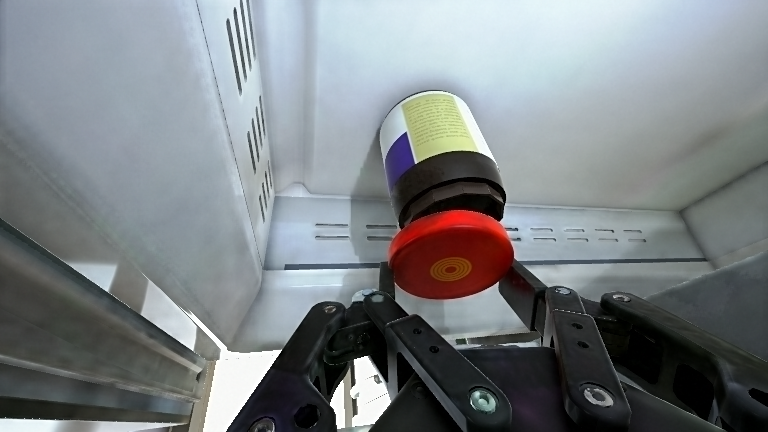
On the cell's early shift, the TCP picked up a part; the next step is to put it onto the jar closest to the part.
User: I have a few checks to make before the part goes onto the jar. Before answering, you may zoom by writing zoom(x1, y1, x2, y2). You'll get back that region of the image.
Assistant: zoom(310, 120, 560, 370)
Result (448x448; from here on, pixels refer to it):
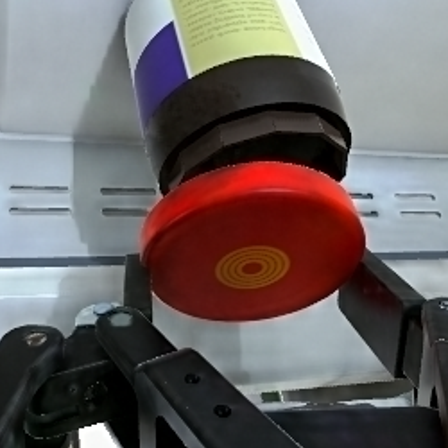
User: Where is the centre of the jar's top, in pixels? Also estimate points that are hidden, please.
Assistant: (259, 188)
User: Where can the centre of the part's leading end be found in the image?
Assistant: (245, 238)
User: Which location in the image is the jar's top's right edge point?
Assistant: (350, 162)
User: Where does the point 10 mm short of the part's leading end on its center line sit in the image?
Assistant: (251, 265)
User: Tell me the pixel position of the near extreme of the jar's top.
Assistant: (246, 137)
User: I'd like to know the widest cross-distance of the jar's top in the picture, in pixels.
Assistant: 181 px
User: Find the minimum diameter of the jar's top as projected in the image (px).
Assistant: 89 px
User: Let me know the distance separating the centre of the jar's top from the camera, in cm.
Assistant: 16.9 cm
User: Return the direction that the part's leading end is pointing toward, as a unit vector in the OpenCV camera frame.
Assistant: [-0.02, -0.70, 0.72]
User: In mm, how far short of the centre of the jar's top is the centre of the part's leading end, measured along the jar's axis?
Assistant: 17 mm
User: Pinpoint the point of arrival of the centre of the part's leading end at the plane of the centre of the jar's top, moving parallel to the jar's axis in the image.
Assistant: (232, 190)
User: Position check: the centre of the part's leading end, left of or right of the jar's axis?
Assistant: left
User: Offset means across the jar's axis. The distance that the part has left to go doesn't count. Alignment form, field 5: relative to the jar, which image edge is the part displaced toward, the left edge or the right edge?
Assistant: Left edge
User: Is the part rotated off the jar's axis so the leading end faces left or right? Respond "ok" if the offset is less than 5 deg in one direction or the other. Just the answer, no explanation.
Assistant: ok
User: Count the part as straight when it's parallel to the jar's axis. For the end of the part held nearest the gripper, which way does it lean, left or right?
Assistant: left
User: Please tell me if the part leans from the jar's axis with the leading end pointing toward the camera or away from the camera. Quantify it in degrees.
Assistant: away, 12 deg
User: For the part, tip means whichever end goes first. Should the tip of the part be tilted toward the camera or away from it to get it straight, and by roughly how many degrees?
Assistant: Toward the camera, 12°
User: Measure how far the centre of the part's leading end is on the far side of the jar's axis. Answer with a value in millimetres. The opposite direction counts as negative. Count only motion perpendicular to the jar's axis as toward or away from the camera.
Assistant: -3
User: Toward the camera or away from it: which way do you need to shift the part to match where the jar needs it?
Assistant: Away
